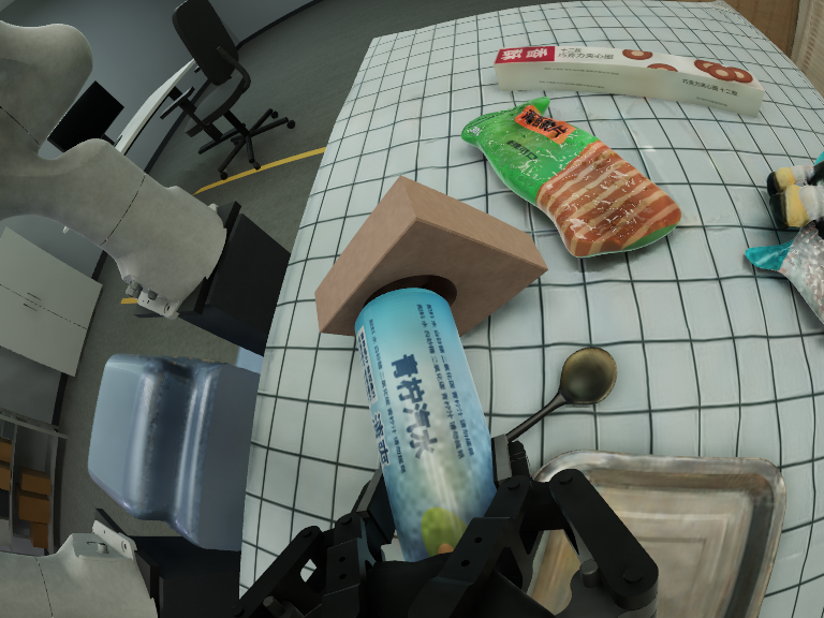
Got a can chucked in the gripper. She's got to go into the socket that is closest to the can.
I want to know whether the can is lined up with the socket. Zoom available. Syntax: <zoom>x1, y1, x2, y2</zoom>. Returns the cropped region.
<zoom>220, 148, 690, 618</zoom>
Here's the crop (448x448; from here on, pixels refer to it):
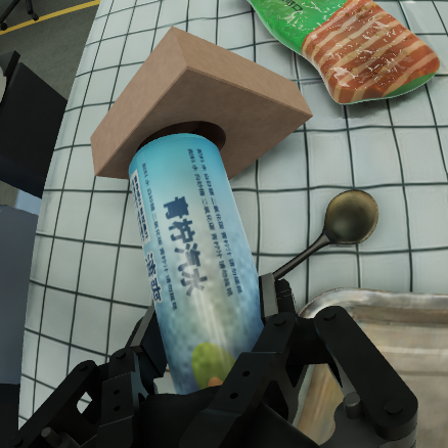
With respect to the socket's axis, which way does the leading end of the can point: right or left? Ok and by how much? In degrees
1° right
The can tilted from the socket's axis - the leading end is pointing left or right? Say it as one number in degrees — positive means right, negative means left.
1
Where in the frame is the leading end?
(172, 156)
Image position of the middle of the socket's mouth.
(181, 149)
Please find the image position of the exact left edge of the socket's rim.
(136, 162)
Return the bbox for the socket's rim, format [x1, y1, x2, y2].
[135, 121, 225, 173]
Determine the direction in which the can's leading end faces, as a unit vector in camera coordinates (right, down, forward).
[-0.23, -0.84, 0.49]
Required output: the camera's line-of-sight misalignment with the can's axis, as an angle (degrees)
61
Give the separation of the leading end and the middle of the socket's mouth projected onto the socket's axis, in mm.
2.7
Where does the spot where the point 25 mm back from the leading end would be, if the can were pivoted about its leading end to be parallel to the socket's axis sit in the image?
(182, 194)
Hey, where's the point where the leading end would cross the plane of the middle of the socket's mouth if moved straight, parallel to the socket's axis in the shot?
(171, 152)
